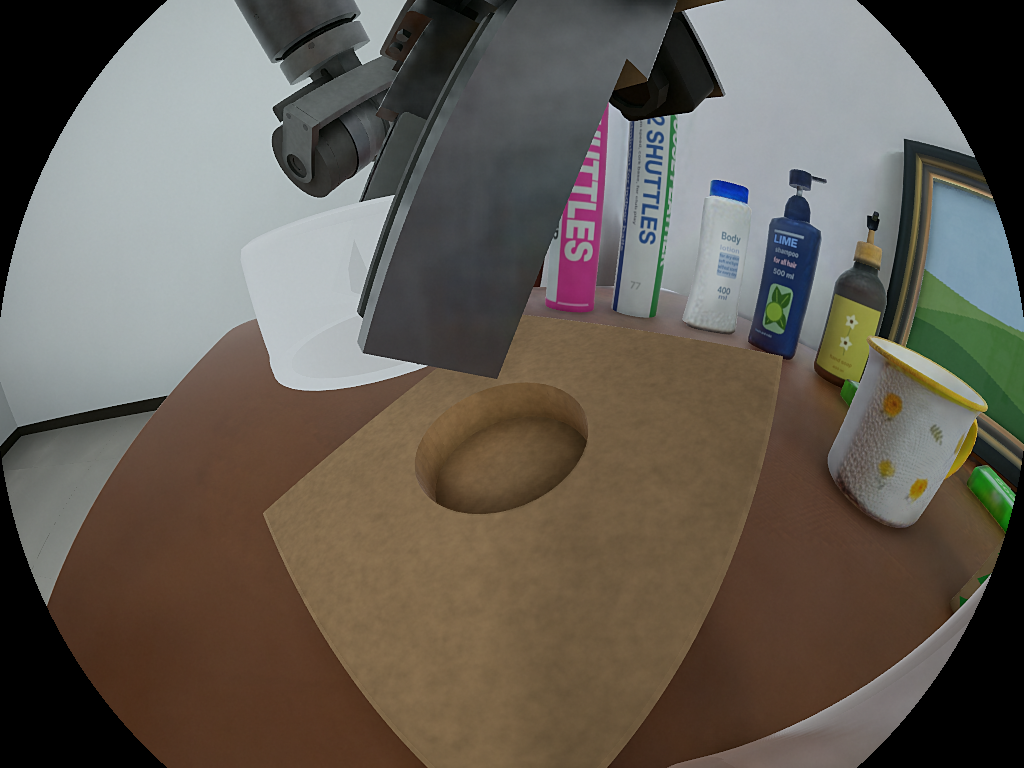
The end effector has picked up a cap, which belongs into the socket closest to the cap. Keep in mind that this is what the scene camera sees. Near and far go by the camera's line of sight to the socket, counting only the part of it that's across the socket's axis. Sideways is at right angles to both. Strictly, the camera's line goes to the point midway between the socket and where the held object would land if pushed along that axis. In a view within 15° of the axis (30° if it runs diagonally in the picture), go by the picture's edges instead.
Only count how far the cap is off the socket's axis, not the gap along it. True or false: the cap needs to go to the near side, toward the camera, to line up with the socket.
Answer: False
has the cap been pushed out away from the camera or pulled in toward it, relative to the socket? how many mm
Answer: pulled in toward the camera, 2.2 mm
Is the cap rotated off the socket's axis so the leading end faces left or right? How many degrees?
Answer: 10° left
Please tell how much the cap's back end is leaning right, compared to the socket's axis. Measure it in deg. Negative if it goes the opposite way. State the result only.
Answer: 10
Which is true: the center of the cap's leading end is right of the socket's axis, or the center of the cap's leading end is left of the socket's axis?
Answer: left
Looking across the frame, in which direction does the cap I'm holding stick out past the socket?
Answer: To the left.
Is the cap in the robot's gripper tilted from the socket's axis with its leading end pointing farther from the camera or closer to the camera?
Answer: closer
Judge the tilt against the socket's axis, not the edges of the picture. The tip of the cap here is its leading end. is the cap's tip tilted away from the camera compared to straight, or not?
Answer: no
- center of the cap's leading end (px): [385, 329]
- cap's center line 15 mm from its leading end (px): [365, 243]
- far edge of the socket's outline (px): [472, 394]
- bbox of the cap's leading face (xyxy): [274, 294, 502, 390]
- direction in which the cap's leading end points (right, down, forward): [0.11, 0.87, 0.48]
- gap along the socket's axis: 34.1 mm
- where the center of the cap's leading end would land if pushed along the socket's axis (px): [454, 465]
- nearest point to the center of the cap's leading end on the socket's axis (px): [442, 300]
